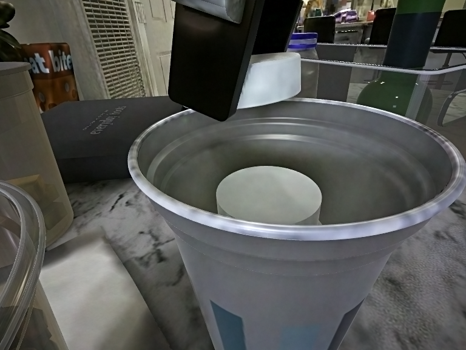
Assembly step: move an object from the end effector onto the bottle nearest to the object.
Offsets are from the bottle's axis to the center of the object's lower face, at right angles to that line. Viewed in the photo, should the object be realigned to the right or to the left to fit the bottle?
Right

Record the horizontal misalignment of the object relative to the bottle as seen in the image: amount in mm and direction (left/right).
10.6 mm left

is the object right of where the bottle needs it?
no

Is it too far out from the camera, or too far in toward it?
Too far out from the camera, 20.1 mm.

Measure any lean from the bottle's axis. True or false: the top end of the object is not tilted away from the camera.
False

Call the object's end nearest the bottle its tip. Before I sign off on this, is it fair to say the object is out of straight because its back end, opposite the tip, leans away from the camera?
Yes

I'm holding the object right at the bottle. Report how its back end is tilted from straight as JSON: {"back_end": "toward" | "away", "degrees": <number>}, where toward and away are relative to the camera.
{"back_end": "away", "degrees": 1.6}

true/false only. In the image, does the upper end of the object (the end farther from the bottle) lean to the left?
true

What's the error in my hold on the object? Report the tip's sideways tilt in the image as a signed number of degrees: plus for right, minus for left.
4.1°

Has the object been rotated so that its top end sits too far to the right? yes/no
no
